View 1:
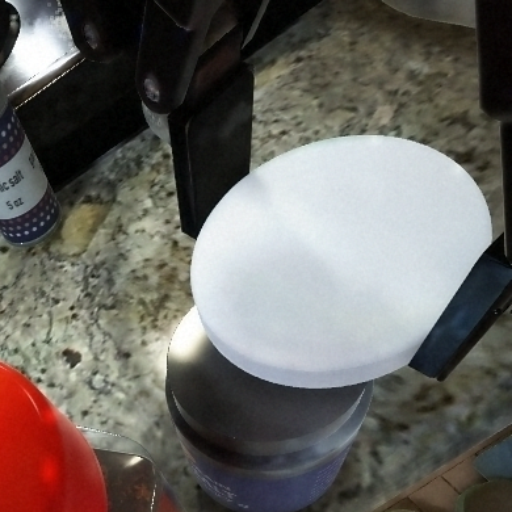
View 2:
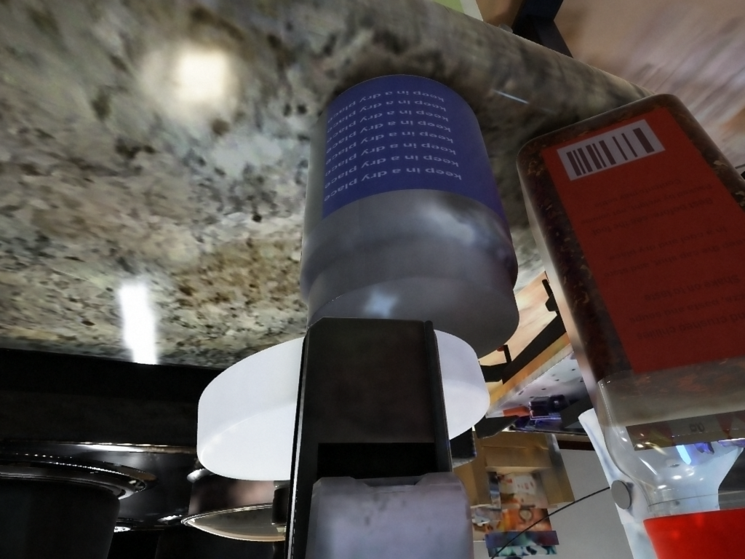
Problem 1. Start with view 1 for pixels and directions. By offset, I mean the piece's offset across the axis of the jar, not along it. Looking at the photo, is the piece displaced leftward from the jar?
No

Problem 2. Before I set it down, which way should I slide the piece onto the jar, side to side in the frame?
Left

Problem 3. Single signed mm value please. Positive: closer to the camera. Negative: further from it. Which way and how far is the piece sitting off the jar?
-14

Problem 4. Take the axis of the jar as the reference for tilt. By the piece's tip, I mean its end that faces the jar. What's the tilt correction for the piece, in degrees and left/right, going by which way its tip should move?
2.2° left

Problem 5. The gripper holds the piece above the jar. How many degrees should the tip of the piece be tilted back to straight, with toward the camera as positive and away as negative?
+8.7°
